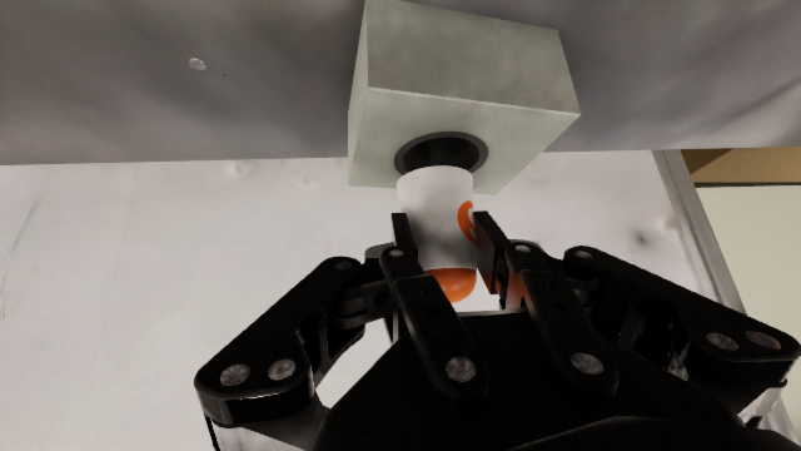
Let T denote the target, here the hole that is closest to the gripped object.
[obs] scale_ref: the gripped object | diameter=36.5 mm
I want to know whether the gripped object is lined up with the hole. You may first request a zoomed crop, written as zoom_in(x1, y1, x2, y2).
zoom_in(290, 70, 570, 350)
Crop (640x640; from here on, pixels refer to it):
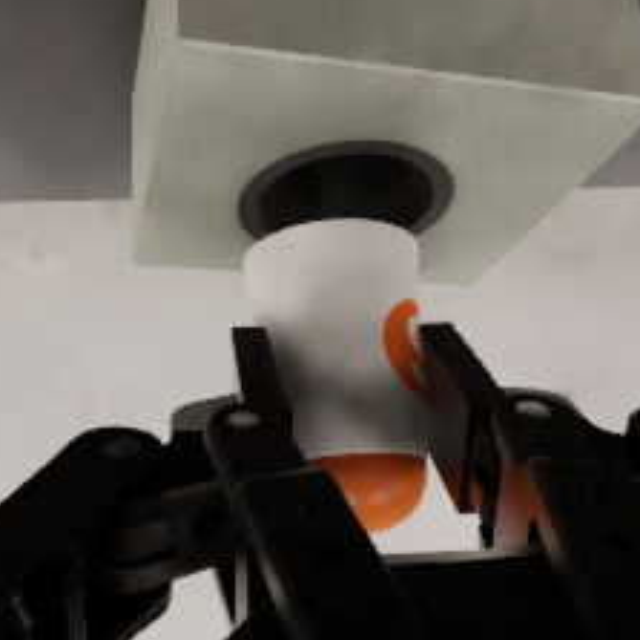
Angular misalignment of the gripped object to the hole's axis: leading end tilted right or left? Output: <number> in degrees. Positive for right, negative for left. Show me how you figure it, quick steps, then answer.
Leading end at (330, 259)
50 mm back along its center line: (351, 497)
If it were straight, that would be at (352, 494)
The difference has a component of 1.2 px left
At about 5.29 px/mm, that's 1.2 / 5.29 = 0.2 mm
Its tail end leans asin(0.2 / 50) = 0° that way
Answer: 0
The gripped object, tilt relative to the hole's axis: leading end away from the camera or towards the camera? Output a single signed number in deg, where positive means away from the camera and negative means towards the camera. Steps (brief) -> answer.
If it were straight, the gripped object would be seen about 62° from end-on
It's seen about 66° from end-on
Its tail end leans 66 - 62 = 4° away from the camera, so its leading end points towards the camera
Answer: -4
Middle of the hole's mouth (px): (344, 205)
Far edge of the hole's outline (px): (348, 247)
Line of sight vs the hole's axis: 59°
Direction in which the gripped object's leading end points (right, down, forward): [-0.05, -0.95, 0.31]
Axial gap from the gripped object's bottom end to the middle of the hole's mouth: 11.4 mm
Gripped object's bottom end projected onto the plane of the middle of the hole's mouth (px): (325, 211)
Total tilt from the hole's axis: 4°
